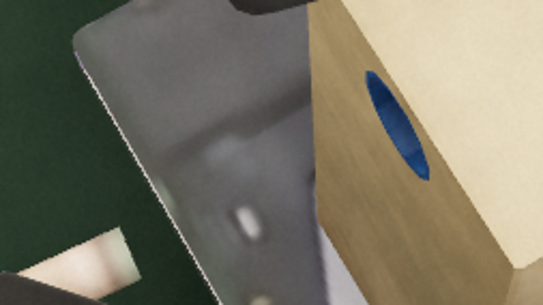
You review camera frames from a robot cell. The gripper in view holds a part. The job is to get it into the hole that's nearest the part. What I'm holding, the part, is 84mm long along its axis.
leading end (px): (130, 252)
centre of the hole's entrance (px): (397, 125)
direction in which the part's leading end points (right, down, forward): [0.90, -0.39, 0.18]
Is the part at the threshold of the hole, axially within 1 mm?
no
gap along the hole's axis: 26 mm
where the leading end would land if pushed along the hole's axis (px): (391, 106)
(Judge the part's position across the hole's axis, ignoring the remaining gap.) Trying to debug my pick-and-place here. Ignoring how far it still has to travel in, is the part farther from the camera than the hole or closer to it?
Closer
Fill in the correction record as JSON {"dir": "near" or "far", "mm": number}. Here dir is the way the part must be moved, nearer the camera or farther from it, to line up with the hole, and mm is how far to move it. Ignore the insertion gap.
{"dir": "far", "mm": 2}
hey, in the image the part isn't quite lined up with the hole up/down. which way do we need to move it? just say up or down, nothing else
down
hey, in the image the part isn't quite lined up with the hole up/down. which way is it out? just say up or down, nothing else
up
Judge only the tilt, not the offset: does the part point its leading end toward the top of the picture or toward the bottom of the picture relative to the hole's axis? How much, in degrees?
down, 4°
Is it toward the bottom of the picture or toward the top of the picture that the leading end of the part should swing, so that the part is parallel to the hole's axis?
up
